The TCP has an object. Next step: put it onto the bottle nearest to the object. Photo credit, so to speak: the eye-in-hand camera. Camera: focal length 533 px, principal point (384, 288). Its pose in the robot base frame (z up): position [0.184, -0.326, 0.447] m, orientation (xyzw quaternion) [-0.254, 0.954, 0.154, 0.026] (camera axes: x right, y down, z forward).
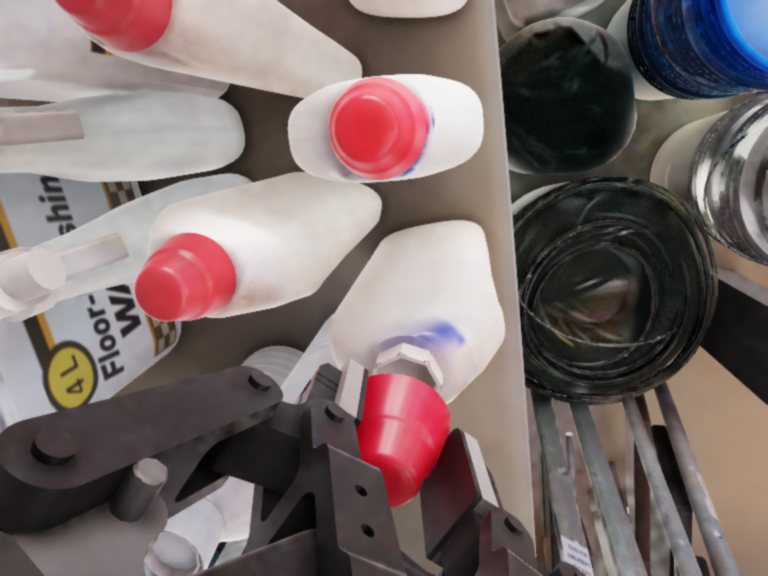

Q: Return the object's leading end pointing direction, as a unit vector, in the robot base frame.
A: [0.06, -0.19, -0.98]

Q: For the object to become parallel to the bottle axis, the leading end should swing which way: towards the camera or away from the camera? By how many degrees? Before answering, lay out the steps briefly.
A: If it were straight, the object would be seen about 31° from end-on
It's seen about 42° from end-on
Its rear end leans 42 - 31 = 11° away from the camera, so its leading end points towards the camera
So: 11° away

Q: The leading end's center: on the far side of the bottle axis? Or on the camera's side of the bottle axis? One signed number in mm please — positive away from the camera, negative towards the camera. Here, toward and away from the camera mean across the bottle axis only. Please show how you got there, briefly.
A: Leading end at (395, 416), bottle at (404, 389)
Gap along the axis ≈ 33.3 mm
Pushed straight on, it lands at (405, 371)
Its miss has a component of 17.9 px towards the camera
Scale that way ≈ 2.38 px/mm
Offset = 17.9 / 2.38 = 7.5 mm
So: -7.5

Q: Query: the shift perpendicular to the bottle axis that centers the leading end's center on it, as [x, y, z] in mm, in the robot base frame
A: [-3.4, 6.8, 0.0]

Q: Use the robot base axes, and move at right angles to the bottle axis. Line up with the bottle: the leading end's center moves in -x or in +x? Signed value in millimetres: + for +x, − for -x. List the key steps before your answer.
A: Move right ≈ 1.1 mm, along [-0.95, -0.32, 0.00]
Move away from the camera ≈ 7.5 mm, along [-0.32, 0.95, 0.00]
x: 1.1 × -0.95 + 7.5 × -0.32 = -3.4 mm
So: -3.4
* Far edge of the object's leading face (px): (387, 455)
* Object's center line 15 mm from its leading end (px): (388, 450)
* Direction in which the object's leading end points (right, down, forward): [0.16, -0.46, 0.87]
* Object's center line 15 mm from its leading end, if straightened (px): (390, 442)
